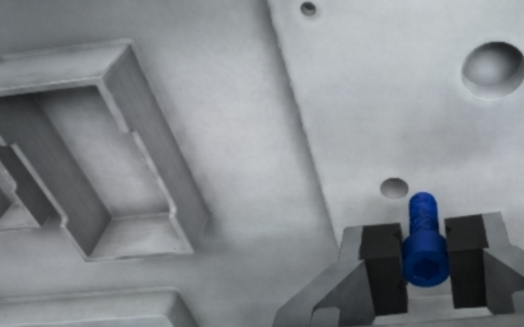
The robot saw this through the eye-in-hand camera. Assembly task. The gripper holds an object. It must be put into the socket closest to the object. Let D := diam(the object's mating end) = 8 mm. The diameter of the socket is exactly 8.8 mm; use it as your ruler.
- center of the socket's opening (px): [394, 189]
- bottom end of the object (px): [422, 203]
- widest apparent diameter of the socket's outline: 28 px
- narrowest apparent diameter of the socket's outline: 21 px
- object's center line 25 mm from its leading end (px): [425, 260]
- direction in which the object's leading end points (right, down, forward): [0.02, -0.55, 0.83]
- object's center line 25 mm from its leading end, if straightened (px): [424, 269]
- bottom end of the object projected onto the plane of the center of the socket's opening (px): [421, 172]
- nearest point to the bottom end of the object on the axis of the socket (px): [393, 220]

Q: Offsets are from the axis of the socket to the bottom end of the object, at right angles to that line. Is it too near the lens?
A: Yes

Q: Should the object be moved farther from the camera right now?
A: Yes

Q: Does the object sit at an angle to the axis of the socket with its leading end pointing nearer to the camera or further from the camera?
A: further

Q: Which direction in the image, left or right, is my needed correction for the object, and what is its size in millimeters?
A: Left, 8.7 mm
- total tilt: 7°
